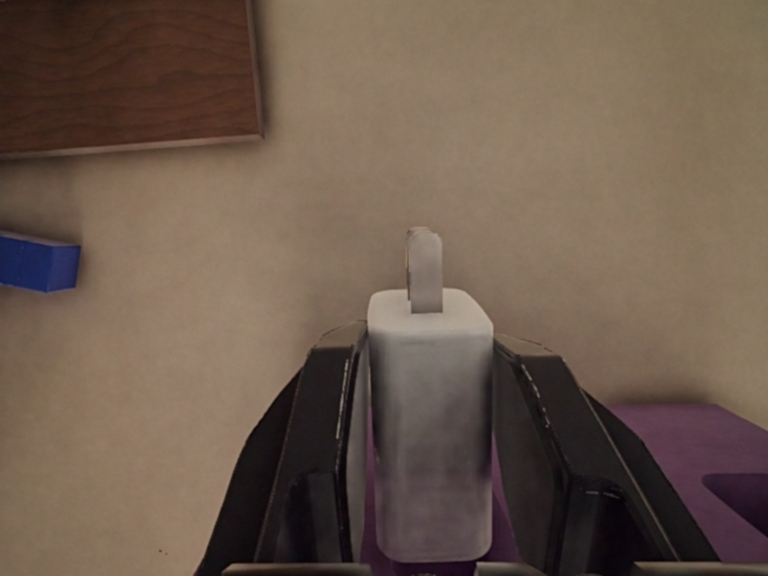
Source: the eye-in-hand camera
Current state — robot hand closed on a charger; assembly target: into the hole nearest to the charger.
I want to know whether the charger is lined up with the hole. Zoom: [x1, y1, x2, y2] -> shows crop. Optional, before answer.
[270, 106, 740, 576]
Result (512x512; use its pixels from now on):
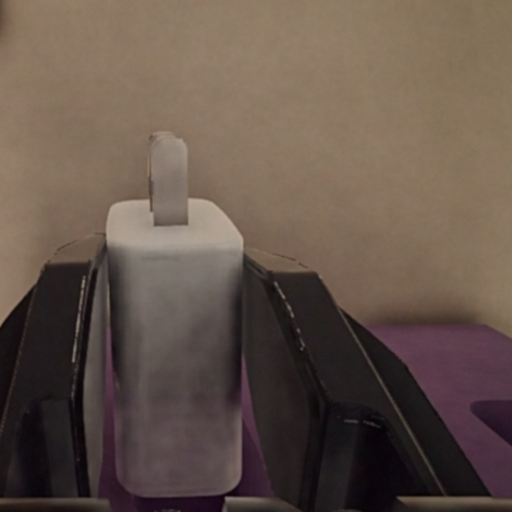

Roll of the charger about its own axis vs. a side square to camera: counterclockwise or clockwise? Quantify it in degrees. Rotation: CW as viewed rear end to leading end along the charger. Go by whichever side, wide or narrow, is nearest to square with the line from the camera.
5 degrees counterclockwise

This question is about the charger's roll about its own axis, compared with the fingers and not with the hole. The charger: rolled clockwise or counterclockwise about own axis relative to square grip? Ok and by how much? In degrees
2 degrees counterclockwise

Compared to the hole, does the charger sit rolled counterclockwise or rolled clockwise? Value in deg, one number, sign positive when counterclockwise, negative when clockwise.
+1

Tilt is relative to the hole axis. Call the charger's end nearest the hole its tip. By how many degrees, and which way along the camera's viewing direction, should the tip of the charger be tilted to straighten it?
5° toward the camera
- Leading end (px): (171, 429)
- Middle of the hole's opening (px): (193, 451)
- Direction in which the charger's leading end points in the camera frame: [0.03, 0.98, 0.18]
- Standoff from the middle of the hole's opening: 4.6 mm
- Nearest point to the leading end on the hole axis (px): (193, 430)
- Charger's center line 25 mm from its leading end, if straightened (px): (171, 312)
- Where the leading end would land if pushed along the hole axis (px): (171, 450)
